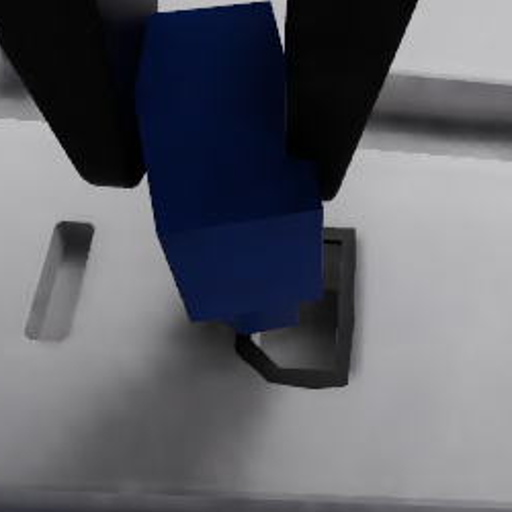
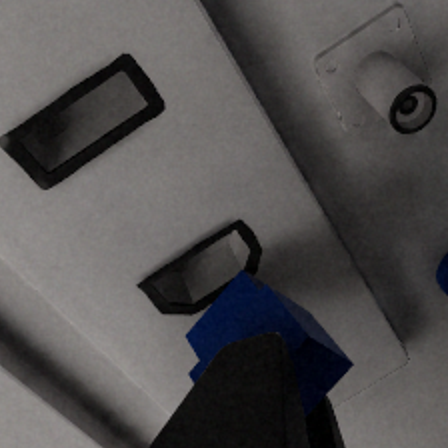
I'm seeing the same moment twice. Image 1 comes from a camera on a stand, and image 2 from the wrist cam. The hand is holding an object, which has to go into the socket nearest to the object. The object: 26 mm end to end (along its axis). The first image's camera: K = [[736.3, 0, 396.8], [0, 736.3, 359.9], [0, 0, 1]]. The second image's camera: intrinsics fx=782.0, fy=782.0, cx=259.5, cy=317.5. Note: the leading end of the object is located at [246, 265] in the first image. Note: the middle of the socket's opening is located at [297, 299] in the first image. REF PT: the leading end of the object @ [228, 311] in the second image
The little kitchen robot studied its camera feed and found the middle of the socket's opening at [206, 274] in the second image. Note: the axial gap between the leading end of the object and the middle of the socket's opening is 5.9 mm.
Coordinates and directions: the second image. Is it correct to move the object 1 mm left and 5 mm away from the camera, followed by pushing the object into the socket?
No. That move goes the wrong way. Tilt the object's rear end 7° left, pivoting on its leading end. Shift the object 1 mm left and 5 mm toward the camera. Then slide it straight in.
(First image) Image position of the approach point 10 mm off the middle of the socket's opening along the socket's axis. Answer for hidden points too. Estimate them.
[296, 248]
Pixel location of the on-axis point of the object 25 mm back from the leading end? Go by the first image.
[219, 115]
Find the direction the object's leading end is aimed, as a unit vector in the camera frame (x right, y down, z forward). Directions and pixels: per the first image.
[-0.10, 0.36, 0.93]
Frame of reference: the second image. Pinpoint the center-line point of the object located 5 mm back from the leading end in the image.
[238, 326]
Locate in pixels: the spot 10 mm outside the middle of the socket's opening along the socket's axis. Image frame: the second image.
[220, 306]
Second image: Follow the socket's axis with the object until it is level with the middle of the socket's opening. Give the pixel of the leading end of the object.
[219, 292]
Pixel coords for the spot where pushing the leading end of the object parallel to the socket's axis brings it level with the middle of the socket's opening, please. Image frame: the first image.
[250, 294]
